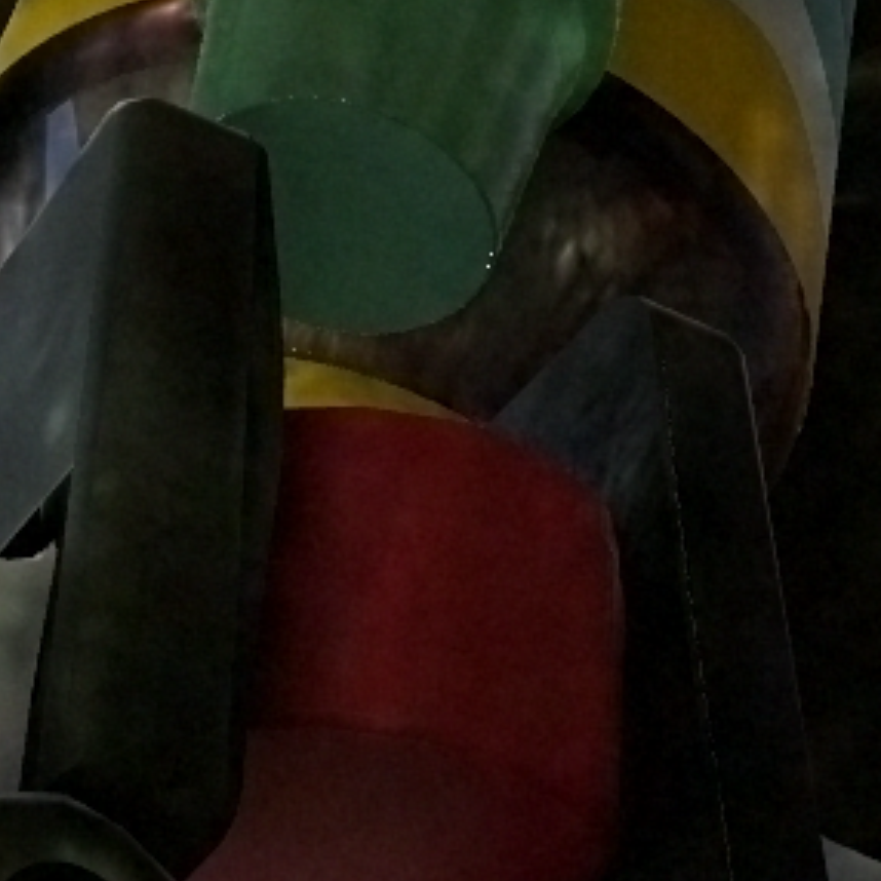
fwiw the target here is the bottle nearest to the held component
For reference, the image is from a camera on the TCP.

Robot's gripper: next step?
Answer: Tilt the held component's rear end 8 degrees left and 8 degrees towards the camera, pivoting on its leading end. Move the held component 5.9 mm left and 3.3 mm away from the camera. Then push it straight on.

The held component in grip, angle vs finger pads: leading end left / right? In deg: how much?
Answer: 0 degrees

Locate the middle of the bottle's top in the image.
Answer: (333, 221)

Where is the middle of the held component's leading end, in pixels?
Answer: (368, 535)

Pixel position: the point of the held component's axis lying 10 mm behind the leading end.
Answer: (348, 737)

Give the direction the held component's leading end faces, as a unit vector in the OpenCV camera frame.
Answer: [0.11, -0.78, 0.61]

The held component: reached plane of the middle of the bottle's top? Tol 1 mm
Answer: no

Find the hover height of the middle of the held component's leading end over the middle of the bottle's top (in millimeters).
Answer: 21.6

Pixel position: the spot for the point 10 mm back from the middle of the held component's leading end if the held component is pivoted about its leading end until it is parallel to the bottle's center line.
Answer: (322, 715)

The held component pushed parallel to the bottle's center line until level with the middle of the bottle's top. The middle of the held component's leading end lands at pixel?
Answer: (451, 210)
